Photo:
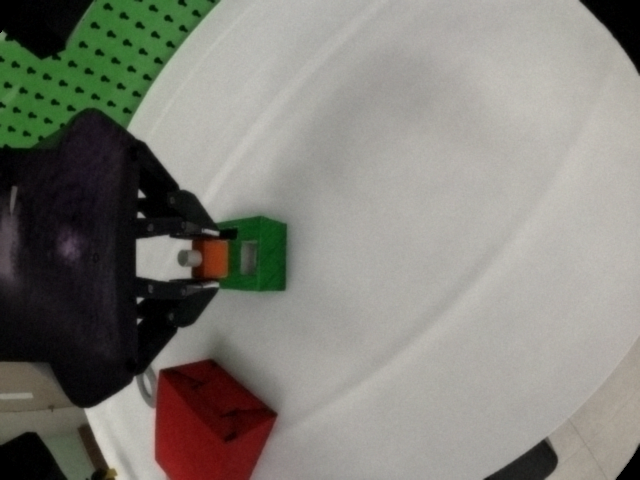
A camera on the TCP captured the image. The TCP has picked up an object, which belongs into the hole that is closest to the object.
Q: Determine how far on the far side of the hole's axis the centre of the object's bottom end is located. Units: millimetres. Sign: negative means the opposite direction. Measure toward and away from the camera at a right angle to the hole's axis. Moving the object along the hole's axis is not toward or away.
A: -0.4

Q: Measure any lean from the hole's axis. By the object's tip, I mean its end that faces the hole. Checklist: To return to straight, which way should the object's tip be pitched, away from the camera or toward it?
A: The tip should be pitched 8° toward the camera.

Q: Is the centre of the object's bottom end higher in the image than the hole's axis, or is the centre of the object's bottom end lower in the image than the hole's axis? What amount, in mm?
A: Lower, 3.0 mm
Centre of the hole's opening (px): [247, 257]
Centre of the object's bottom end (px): [222, 259]
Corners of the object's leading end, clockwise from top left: [215, 242], [229, 241], [229, 276], [215, 275]
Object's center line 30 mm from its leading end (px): [189, 258]
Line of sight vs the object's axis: 41°
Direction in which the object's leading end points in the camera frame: [0.34, 0.07, 0.94]
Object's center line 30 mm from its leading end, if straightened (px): [186, 255]
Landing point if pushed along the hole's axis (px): [247, 261]
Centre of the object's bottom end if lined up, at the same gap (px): [222, 254]
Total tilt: 8°
